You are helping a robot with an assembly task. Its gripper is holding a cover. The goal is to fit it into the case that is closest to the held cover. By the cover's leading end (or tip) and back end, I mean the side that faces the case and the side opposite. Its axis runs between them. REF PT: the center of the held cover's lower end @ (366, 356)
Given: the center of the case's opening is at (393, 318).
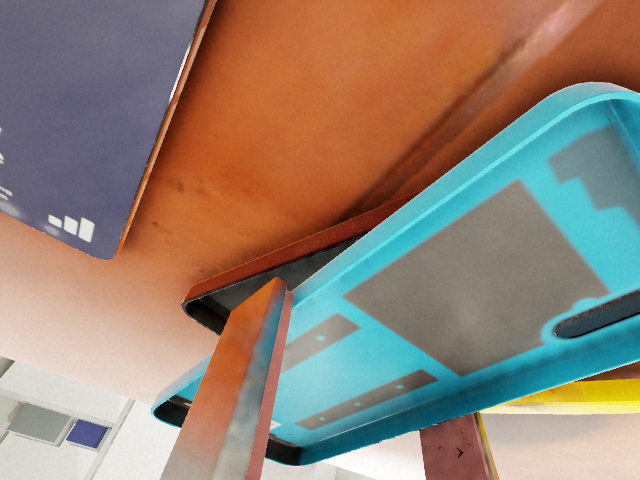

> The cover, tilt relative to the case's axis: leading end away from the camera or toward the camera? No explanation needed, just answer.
Away

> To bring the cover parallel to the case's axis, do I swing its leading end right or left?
Right

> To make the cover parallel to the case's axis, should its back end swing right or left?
Left

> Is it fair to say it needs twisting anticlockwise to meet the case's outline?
No

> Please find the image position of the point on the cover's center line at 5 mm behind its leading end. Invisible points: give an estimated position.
(367, 371)

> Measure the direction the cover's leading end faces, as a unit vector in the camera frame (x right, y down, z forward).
[0.06, -0.63, 0.78]

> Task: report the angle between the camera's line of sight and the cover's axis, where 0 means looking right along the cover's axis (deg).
59°

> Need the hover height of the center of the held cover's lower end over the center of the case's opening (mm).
15 mm

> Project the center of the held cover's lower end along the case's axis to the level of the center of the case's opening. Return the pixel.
(370, 316)

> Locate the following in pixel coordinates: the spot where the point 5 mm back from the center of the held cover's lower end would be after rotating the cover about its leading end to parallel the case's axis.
(365, 371)
